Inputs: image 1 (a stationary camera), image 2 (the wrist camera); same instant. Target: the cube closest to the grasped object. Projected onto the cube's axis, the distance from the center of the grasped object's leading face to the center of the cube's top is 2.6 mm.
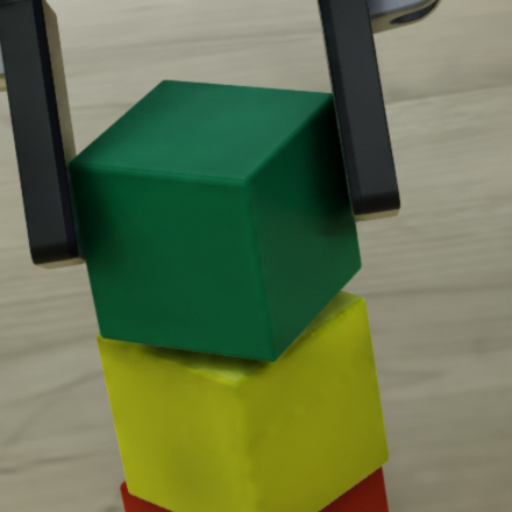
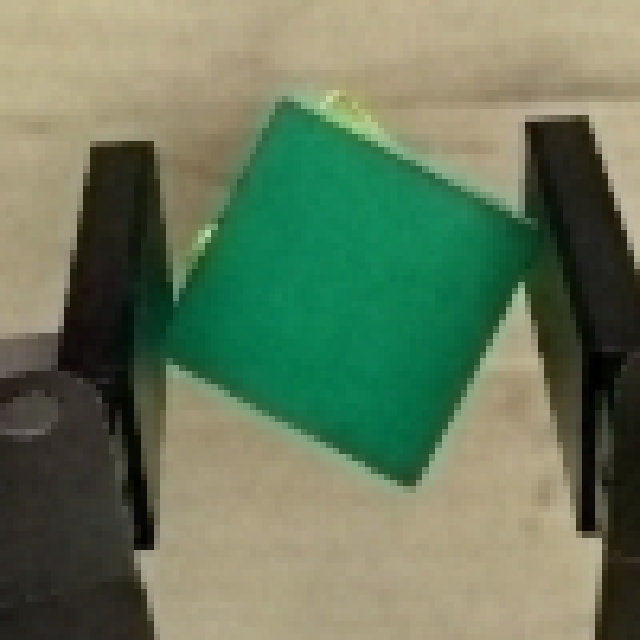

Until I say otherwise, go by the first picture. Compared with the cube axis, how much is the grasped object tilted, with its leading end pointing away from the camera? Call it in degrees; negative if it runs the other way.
-0.1
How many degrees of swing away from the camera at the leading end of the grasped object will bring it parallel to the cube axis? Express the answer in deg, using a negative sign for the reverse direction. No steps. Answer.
0.1
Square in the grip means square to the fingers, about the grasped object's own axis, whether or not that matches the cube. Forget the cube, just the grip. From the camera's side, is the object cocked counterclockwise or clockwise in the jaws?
clockwise
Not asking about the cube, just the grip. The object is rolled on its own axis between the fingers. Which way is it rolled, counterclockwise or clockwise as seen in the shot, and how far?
Clockwise, 30.5°
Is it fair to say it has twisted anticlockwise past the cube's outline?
Yes
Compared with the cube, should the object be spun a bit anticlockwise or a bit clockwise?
clockwise
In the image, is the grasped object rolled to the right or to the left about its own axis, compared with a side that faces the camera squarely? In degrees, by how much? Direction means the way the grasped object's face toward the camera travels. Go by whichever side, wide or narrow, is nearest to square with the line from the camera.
left, 33.0 degrees
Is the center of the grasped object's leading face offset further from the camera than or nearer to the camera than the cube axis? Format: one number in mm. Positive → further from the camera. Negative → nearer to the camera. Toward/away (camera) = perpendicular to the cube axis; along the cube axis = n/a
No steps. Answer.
-1.6
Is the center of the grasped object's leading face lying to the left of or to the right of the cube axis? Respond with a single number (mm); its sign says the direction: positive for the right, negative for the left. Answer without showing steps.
0.7
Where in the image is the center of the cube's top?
(229, 315)
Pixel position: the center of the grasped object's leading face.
(232, 304)
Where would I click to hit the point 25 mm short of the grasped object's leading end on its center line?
(206, 153)
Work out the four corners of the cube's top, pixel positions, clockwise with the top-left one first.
(91, 333), (224, 250), (368, 296), (235, 385)
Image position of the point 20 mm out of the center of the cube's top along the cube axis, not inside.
(207, 196)
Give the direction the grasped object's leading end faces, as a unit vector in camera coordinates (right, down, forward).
[0.18, 0.86, 0.49]
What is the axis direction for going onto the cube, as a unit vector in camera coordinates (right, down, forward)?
[0.18, 0.85, 0.49]
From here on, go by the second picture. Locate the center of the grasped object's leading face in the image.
(344, 256)
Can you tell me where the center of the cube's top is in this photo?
(351, 266)
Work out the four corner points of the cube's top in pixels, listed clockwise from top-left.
(340, 90), (527, 264), (362, 442), (176, 267)
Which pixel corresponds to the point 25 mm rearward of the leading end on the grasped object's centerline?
(347, 287)
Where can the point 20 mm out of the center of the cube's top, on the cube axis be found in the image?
(356, 290)
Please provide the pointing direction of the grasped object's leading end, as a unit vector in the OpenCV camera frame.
[0.04, 0.04, 1.00]
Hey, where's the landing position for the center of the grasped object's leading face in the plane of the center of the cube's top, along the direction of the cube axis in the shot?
(343, 253)
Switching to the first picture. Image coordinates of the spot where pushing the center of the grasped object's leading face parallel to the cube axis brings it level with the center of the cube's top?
(235, 319)
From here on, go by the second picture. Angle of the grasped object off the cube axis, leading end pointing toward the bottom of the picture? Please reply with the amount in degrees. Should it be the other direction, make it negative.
-0.1
